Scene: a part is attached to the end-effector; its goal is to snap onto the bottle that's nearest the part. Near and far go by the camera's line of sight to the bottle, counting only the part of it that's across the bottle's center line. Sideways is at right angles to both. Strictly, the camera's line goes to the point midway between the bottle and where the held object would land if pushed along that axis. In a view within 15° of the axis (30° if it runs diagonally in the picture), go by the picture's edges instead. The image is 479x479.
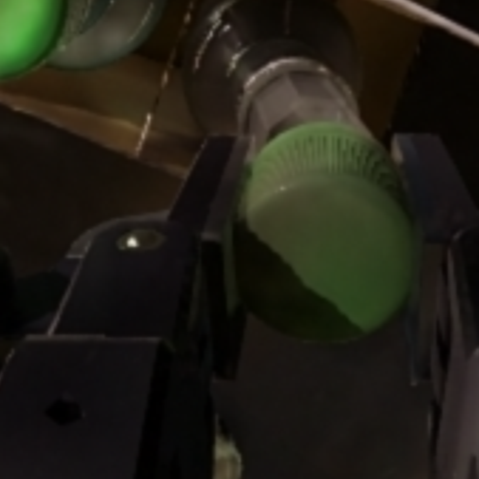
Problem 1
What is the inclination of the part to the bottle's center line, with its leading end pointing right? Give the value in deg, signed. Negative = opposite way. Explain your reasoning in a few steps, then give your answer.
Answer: Leading end at (324, 197)
20 mm back along its center line: (324, 257)
If it were straight, that would be at (351, 254)
The difference has a component of 25.0 px left
At about 7.69 px/mm, that's 25.0 / 7.69 = 3.3 mm
Its tail end leans asin(3.3 / 20) = 9° that way, so its leading end points right
Final answer: 9
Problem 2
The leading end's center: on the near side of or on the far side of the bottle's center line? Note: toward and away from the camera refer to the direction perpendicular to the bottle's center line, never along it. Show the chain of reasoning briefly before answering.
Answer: Leading end at (324, 197), bottle at (314, 154)
Gap along the axis ≈ 8.8 mm
Pushed straight on, it lands at (315, 177)
Its miss has a component of 21.8 px to the far side
Scale that way ≈ 5.5 px/mm
Offset = 21.8 / 5.5 = 4.0 mm
Final answer: Far side
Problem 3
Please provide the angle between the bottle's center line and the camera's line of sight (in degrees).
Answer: 21
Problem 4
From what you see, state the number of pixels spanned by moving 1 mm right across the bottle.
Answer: 6.0
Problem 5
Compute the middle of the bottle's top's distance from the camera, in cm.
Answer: 11.0 cm
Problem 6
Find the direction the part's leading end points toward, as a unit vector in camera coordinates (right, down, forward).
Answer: [0.03, -0.34, 0.94]
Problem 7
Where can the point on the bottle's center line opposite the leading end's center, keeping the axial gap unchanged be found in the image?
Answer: (323, 171)
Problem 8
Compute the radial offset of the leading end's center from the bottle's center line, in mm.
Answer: 4.3
